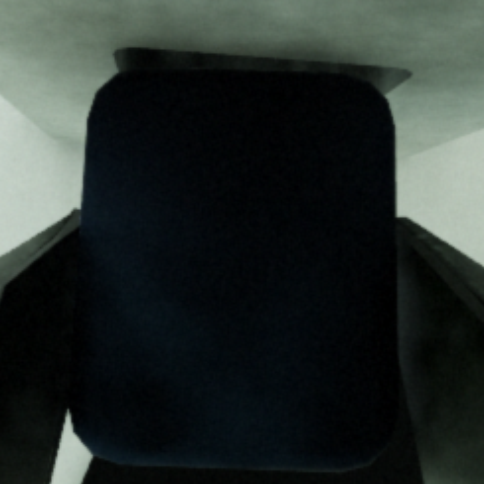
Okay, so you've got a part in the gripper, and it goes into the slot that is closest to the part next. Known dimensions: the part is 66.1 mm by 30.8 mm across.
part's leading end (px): [242, 78]
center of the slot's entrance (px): [259, 76]
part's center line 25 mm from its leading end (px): [239, 187]
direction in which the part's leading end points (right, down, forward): [0.03, -0.99, 0.17]
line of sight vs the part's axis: 78 degrees
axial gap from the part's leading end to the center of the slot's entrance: 2 mm
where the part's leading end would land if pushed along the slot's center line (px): [242, 71]
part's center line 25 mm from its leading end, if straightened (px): [236, 186]
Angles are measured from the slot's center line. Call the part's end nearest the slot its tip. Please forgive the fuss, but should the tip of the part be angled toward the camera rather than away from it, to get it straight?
No
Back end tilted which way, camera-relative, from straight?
Away from the camera.
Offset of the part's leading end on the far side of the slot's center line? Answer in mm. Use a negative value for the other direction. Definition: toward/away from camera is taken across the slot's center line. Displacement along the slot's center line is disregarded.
-4
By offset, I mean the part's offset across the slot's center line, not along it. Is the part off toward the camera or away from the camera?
toward the camera
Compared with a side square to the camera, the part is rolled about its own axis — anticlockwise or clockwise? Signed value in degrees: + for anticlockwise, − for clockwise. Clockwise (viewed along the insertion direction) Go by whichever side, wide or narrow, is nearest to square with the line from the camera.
0
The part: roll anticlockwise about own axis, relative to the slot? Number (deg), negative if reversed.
+6
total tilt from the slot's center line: 3 degrees
